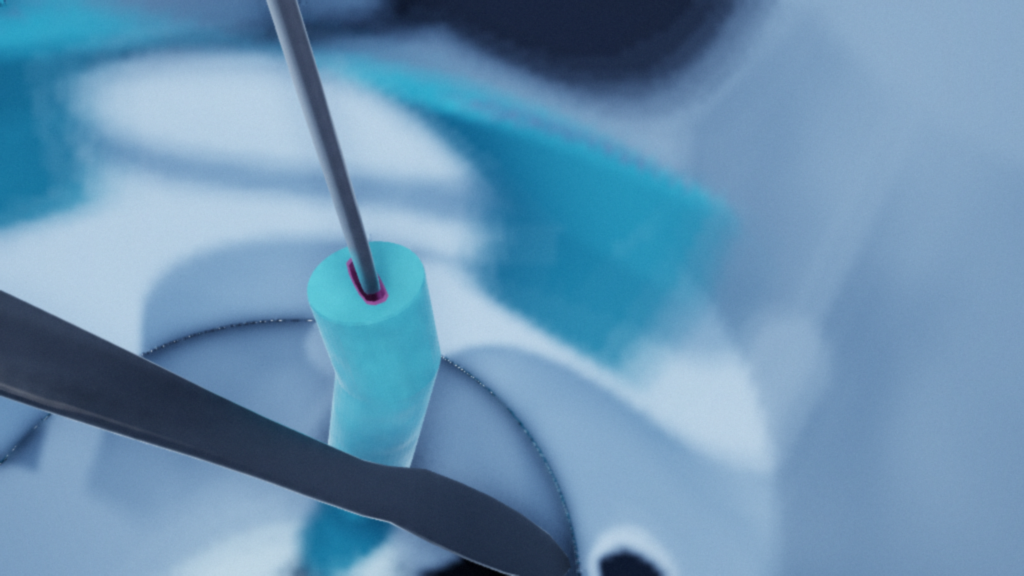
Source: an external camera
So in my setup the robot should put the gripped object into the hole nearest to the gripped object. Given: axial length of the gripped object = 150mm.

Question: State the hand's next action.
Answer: Move the gripped object 2.8 mm farther from the camera. Then guide it straight in.
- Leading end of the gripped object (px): (370, 286)
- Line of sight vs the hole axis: 48°
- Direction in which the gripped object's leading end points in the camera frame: [0.07, 0.71, 0.70]
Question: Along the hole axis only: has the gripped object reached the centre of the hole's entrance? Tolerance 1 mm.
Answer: Yes
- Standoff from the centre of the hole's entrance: 0.7 mm
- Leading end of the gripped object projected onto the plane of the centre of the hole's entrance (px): (370, 289)
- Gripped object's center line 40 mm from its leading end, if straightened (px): (308, 66)
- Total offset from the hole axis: 2.8 mm
